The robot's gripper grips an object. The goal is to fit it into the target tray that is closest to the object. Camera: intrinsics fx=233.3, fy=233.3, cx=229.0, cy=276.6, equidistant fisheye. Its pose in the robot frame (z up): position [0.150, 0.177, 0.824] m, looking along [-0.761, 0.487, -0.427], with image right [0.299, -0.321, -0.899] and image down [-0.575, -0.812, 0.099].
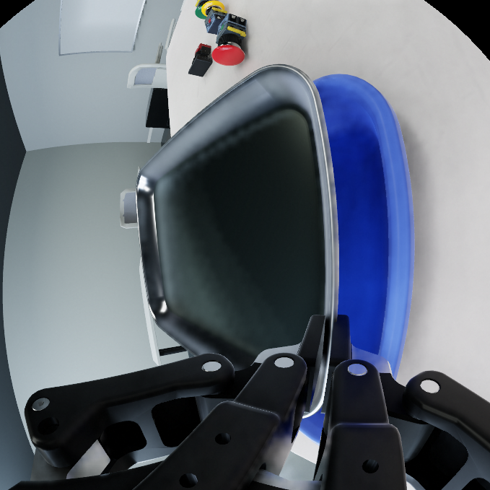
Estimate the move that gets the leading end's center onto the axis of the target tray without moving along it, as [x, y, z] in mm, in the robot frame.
[-14.1, -10.1, 0.0]
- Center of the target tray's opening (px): (235,264)
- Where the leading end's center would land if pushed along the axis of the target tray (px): (236,244)
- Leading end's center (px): (205,246)

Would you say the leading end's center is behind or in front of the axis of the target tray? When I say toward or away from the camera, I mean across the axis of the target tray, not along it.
In front

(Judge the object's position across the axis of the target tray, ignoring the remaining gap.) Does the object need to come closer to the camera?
No.

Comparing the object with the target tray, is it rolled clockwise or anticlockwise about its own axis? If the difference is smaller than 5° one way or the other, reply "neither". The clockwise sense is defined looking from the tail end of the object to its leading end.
neither

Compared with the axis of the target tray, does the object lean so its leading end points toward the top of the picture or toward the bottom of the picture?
Up
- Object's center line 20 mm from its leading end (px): (182,249)
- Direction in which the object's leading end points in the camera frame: [0.79, -0.18, 0.58]

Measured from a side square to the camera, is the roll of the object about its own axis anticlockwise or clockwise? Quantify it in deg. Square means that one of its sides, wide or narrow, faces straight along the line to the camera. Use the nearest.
Clockwise, 4°

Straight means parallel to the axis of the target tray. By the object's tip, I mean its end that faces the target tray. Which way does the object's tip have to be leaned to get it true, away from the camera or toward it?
Toward

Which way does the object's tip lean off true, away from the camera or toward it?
Away

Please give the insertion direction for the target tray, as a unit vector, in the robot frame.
[0.00, 0.00, -1.00]
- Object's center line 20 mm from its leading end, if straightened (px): (180,247)
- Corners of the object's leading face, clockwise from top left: (154,183), (307,96), (318,386), (167,308)

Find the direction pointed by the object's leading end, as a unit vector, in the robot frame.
[-0.10, 0.18, -0.98]
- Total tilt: 12°
